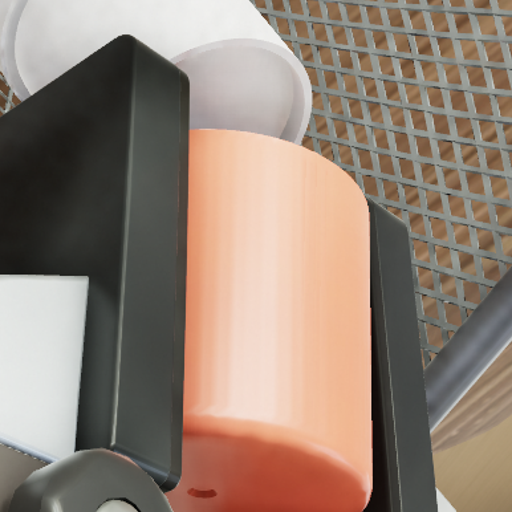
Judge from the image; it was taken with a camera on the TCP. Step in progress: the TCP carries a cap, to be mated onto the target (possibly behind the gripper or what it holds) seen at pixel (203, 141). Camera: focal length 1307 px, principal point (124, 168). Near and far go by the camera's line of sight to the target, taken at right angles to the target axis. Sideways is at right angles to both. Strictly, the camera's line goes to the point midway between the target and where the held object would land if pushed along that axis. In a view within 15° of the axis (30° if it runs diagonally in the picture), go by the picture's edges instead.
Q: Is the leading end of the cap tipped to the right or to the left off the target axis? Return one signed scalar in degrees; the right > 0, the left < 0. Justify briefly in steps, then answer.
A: Leading end at (217, 214)
20 mm back along its center line: (205, 424)
If it were straight, that would be at (328, 380)
The difference has a component of 127.4 px to the left
At about 12.48 px/mm, that's 127.4 / 12.48 = 10.2 mm
Its rear end leans asin(10.2 / 20) = 31° that way, so its leading end points to the right
Final answer: 31
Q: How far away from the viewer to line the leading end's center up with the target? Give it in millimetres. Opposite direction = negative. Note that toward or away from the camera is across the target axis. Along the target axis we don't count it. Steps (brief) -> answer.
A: Leading end at (217, 214), target at (203, 141)
Gap along the axis ≈ 7.6 mm
Pushed straight on, it lands at (181, 161)
Its miss has a component of 3.8 px away from the viewer
Scale that way ≈ 7.02 px/mm
Offset = 3.8 / 7.02 = 0.5 mm
Final answer: -0.5
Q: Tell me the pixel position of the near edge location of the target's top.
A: (154, 68)
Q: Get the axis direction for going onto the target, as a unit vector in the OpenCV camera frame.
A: [-0.40, -0.63, 0.67]
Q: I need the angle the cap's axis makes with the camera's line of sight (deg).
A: 58°
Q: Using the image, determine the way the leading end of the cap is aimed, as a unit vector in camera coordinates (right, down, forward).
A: [0.09, -0.83, 0.56]
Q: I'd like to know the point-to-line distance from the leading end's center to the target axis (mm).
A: 2.8 mm
